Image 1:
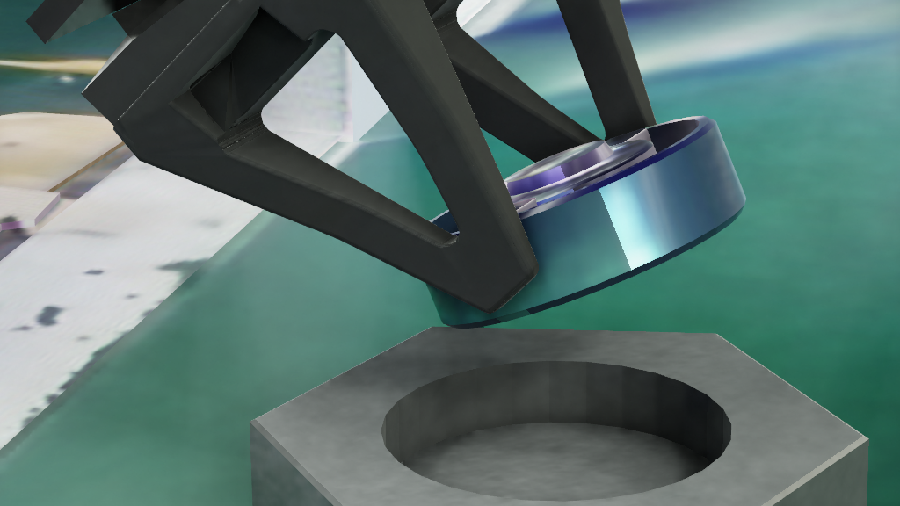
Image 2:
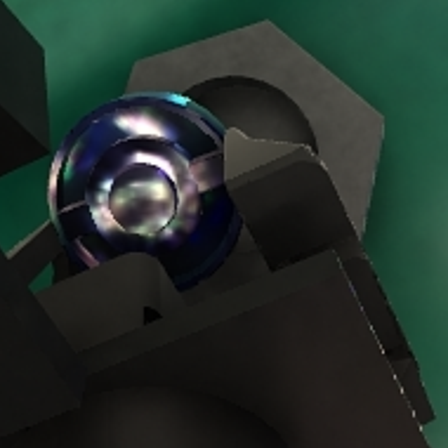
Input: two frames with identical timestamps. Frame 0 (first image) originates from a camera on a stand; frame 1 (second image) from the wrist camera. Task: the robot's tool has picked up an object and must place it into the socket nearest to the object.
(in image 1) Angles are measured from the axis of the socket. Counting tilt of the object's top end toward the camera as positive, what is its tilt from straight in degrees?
-12°
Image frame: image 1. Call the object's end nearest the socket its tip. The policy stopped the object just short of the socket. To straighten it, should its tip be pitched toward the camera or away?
Its tip should be pitched away from the camera.
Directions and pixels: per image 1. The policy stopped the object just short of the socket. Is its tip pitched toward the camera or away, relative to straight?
Its tip is pitched toward the camera.
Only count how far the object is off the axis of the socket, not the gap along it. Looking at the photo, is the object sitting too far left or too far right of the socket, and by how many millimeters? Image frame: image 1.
Too far right, 7.7 mm
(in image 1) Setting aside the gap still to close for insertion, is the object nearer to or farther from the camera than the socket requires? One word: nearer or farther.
farther
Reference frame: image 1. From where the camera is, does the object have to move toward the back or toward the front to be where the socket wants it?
front
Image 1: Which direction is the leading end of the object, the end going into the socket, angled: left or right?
right
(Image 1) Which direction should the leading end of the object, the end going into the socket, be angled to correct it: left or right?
left
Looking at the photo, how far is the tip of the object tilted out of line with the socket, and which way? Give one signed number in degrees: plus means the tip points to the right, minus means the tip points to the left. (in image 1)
22°
